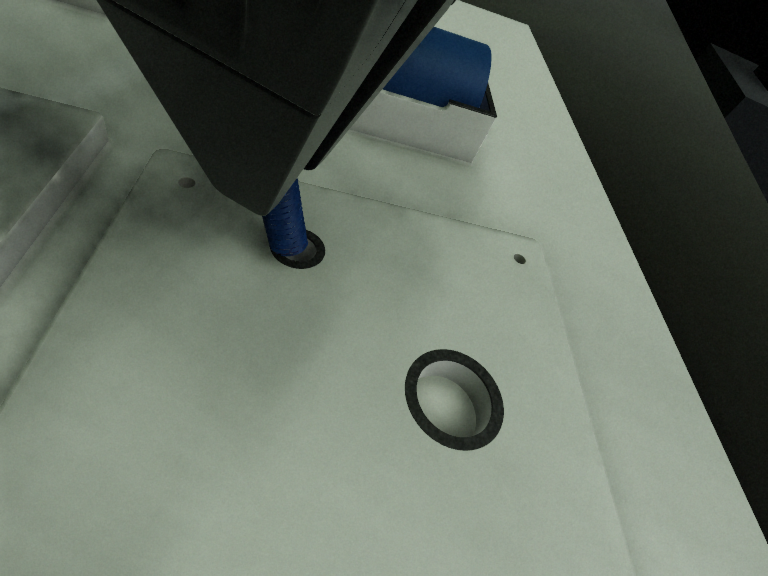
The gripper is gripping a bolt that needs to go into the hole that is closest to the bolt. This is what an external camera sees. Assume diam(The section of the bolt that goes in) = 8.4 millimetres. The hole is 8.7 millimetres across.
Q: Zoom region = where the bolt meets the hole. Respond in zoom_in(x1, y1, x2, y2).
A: zoom_in(200, 180, 350, 330)
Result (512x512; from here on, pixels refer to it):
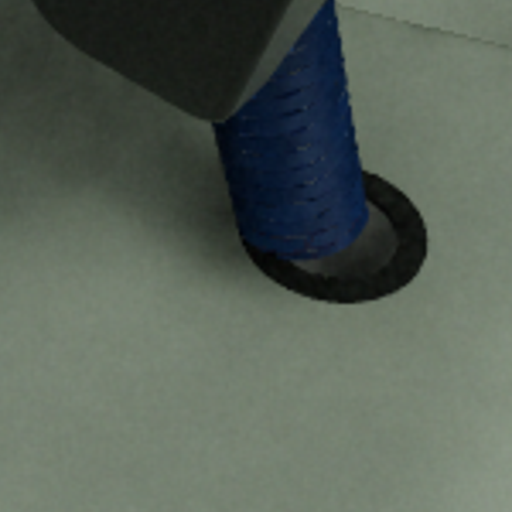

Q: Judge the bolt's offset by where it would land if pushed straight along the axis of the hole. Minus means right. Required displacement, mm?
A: -2.1 mm

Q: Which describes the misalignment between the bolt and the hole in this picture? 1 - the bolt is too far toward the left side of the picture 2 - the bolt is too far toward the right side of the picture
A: 1

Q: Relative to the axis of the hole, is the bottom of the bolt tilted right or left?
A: right

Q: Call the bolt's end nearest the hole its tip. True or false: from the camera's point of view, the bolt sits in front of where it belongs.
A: True

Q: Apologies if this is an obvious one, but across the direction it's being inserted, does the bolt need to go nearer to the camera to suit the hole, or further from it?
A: further
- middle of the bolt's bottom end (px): x=303, y=218
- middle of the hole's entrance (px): x=335, y=230
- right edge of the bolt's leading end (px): x=369, y=219
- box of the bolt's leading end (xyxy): [238, 175, 368, 264]
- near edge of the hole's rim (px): x=326, y=277
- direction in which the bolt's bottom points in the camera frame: [-0.01, 0.65, 0.76]
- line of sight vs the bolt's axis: 48°
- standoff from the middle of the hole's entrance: 6.1 mm
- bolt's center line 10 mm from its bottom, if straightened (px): x=323, y=104
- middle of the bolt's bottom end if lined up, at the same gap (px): x=347, y=168
